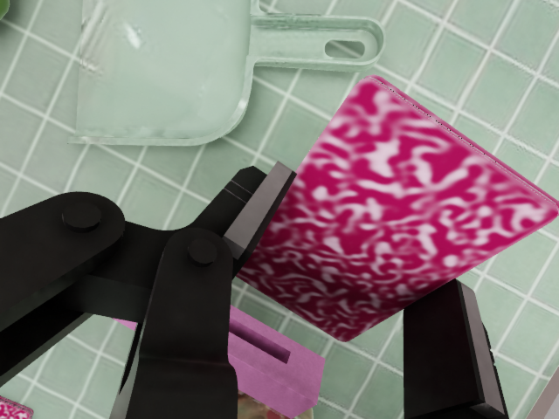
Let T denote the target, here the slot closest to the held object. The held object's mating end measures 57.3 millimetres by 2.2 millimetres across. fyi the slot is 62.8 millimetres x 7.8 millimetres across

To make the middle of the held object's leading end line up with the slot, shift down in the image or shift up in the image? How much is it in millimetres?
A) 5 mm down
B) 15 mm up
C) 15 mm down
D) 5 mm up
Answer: B
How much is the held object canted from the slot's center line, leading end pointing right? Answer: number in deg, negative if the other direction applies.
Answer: -3
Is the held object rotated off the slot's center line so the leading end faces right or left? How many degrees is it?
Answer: left, 3°
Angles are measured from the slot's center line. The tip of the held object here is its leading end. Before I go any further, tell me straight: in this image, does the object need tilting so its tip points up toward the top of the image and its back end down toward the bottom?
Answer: No
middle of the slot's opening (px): (240, 330)
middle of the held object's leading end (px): (286, 306)
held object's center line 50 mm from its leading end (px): (363, 237)
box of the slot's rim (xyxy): [188, 297, 290, 364]
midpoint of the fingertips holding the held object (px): (355, 247)
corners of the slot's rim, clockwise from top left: (195, 297), (290, 351), (287, 364), (188, 308)
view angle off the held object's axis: 38°
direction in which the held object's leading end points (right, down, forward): [-0.45, 0.62, 0.64]
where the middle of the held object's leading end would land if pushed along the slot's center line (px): (239, 359)
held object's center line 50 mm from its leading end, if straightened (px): (356, 229)
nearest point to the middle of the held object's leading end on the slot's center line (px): (284, 274)
